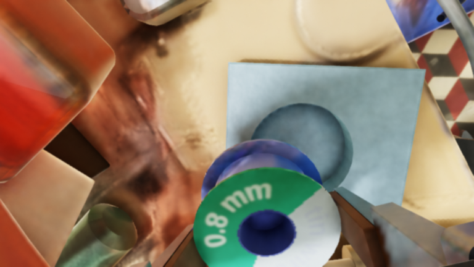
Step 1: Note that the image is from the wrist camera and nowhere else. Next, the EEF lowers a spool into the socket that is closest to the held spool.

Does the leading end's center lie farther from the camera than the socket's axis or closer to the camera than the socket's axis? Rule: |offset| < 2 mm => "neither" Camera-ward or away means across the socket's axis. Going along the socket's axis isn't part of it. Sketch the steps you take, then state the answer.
Leading end at [261, 194], socket at [300, 154]
Gap along the axis ≈ 33.1 mm
Pushed straight in, it lands at [261, 169]
Its miss has a component of 8.7 px farther from the camera
Scale that way ≈ 1.66 px/mm
Offset = 8.7 / 1.66 = 5.2 mm
Answer: Farther
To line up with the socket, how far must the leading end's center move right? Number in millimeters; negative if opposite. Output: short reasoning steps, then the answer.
Leading end at [261, 194], socket at [300, 154]
Gap along the axis ≈ 33.1 mm
Pushed straight in, it lands at [261, 169]
Its miss has a component of 40.4 px left
Scale that way ≈ 1.75 px/mm
Offset = 40.4 / 1.75 = 23.1 mm
Answer: 23.1
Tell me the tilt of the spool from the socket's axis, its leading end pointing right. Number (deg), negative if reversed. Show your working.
Leading end at [261, 194]
20 mm back along its center line: [265, 221]
If it were straight, that would be at [261, 215]
The difference has a component of 2.5 px right
At about 2.46 px/mm, that's 2.5 / 2.46 = 1.0 mm
Its back end leans asin(1.0 / 20) = 3° that way, so its leading end points left
Answer: -3
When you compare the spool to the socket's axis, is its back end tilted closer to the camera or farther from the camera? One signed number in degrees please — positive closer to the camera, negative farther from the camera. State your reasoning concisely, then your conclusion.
Leading end at [261, 194]
20 mm back along its center line: [265, 221]
If it were straight, that would be at [261, 215]
The difference has a component of 7.6 px farther from the camera
At about 2.27 px/mm, that's 7.6 / 2.27 = 3.3 mm
Its back end leans asin(3.3 / 20) = 9° that way, so its leading end points closer to the camera
Answer: -9
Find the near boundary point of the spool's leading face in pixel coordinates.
[249, 140]
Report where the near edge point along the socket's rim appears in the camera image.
[291, 104]
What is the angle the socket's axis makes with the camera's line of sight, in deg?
18
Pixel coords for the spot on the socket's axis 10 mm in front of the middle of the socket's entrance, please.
[302, 160]
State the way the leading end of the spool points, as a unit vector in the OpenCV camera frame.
[0.00, -0.37, 0.93]
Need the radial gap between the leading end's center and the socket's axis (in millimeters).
23.7
